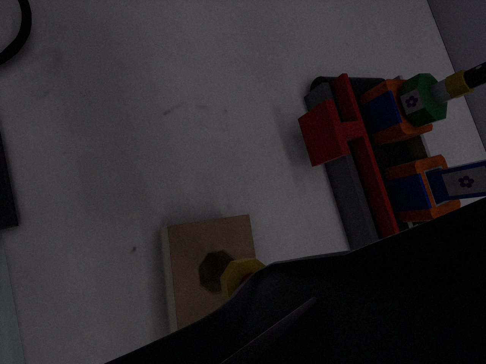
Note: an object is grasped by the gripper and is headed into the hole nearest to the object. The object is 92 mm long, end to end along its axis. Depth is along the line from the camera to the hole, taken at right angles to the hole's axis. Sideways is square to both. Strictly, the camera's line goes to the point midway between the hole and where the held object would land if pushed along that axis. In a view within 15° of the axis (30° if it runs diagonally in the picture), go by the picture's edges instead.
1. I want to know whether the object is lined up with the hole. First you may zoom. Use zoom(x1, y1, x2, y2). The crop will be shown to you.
zoom(170, 220, 270, 320)
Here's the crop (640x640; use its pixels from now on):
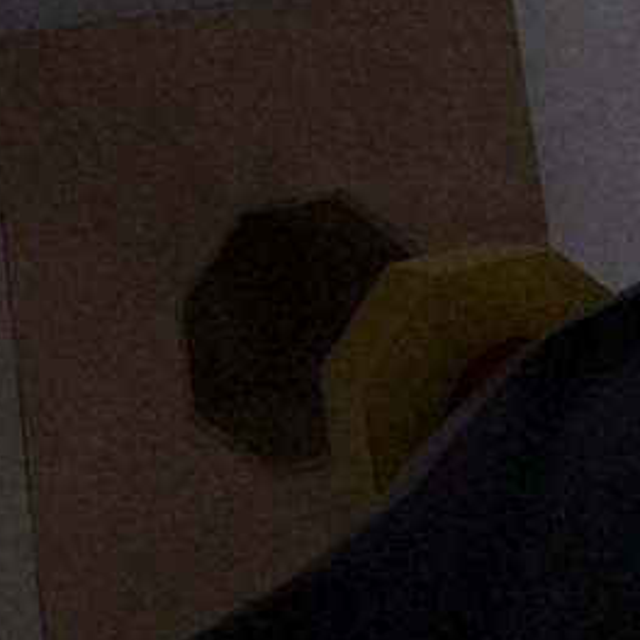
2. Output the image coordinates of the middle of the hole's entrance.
(309, 330)
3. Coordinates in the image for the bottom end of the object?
(402, 369)
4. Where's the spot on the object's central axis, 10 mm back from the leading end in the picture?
(436, 385)
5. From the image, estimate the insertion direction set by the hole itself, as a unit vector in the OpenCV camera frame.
[-0.42, 0.21, 0.88]
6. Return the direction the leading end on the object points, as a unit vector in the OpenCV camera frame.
[-0.31, 0.25, 0.92]
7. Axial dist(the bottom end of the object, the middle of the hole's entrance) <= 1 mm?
no
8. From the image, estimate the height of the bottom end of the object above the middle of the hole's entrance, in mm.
24.5
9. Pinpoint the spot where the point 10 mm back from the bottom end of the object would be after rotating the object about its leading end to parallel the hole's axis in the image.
(451, 388)
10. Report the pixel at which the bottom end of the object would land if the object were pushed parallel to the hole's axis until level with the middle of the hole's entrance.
(306, 332)
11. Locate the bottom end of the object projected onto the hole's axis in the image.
(405, 367)
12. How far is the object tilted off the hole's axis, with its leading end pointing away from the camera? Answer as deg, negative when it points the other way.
7
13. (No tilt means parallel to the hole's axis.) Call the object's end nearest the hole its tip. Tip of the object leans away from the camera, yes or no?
Yes
